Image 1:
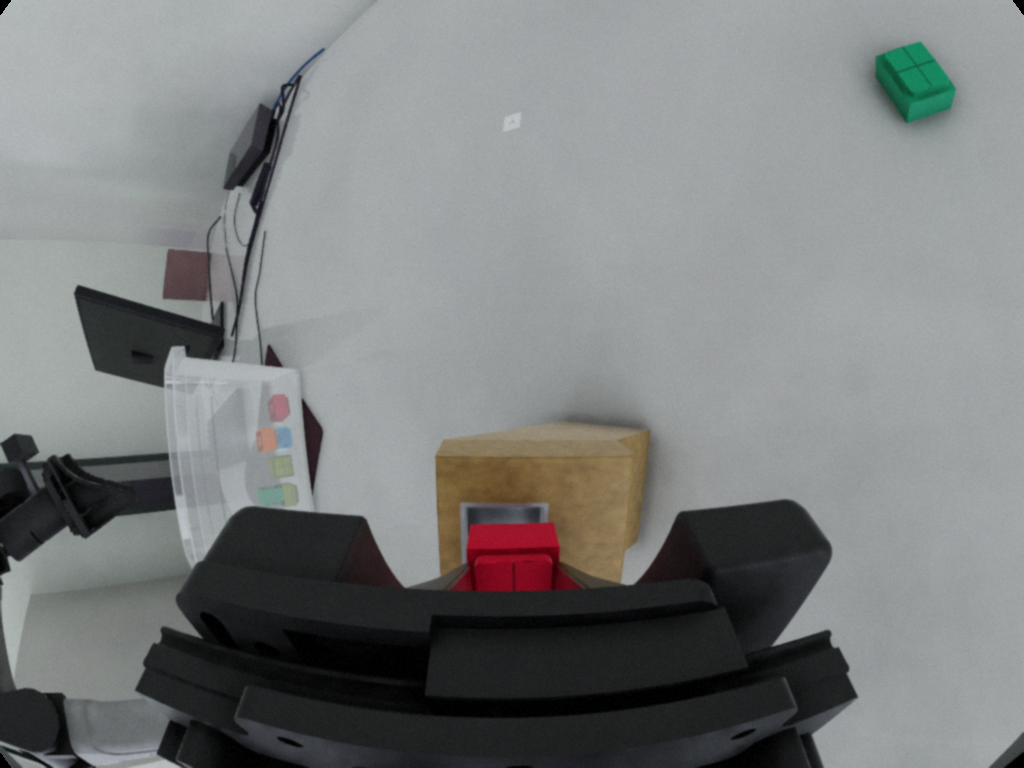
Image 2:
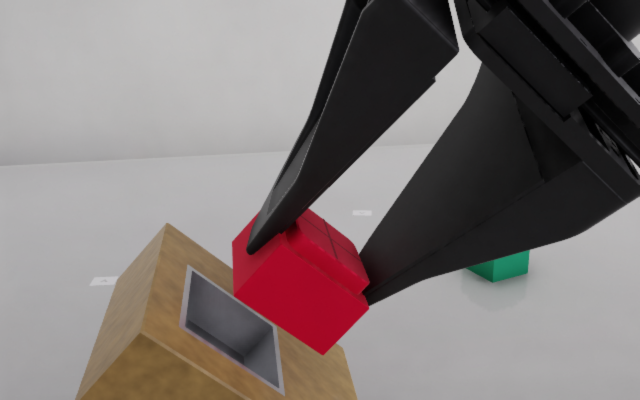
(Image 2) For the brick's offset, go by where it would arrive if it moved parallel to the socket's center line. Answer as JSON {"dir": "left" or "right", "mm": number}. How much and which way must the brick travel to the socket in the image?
{"dir": "left", "mm": 2.9}
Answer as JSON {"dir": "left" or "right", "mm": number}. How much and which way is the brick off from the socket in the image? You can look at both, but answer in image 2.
{"dir": "right", "mm": 2.9}
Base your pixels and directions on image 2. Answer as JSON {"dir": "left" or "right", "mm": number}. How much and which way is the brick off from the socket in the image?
{"dir": "right", "mm": 2.9}
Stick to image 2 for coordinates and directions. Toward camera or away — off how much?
1.3 mm away from the camera.
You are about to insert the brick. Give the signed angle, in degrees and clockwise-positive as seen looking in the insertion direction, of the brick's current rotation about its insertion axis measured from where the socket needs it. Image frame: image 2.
-2°
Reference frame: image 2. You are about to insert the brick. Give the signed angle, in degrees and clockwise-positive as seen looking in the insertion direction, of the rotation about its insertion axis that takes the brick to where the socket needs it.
+2°
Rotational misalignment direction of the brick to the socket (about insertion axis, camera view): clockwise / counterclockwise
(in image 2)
counterclockwise
